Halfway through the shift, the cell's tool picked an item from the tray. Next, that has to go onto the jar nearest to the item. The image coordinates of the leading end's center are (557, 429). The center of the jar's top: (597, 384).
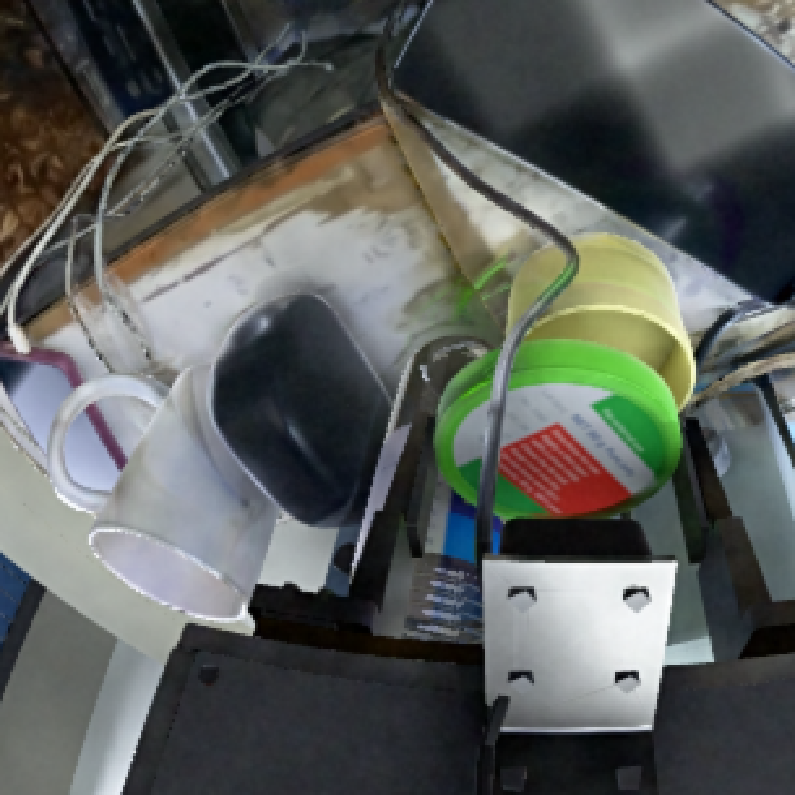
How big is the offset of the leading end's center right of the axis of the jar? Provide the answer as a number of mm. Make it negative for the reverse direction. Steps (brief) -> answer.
Leading end at (557, 429), jar at (597, 384)
Gap along the axis ≈ 22.9 mm
Pushed straight on, it lands at (557, 376)
Its miss has a component of 39.5 px left
Scale that way ≈ 3.08 px/mm
Offset = 39.5 / 3.08 = 12.8 mm
Answer: -12.8

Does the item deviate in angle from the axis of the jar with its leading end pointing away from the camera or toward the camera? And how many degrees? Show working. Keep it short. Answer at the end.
If it were straight, the item would be seen about 49° from end-on
It's seen about 49° from end-on
Its tail end leans 49 - 49 = 0°
Answer: 0 degrees

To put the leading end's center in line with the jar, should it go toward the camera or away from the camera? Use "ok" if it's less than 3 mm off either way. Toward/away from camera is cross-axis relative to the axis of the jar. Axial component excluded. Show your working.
Leading end at (557, 429), jar at (597, 384)
Gap along the axis ≈ 22.9 mm
Pushed straight on, it lands at (557, 376)
Its miss has a component of 9.1 px toward the camera
Scale that way ≈ 2.2 px/mm
Offset = 9.1 / 2.2 = 4.1 mm
Answer: Away

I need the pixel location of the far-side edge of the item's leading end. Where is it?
(561, 498)

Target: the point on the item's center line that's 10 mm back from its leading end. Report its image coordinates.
(557, 455)

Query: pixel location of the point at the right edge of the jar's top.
(695, 381)

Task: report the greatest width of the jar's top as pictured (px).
197 px

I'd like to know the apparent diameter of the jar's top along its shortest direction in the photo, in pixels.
141 px
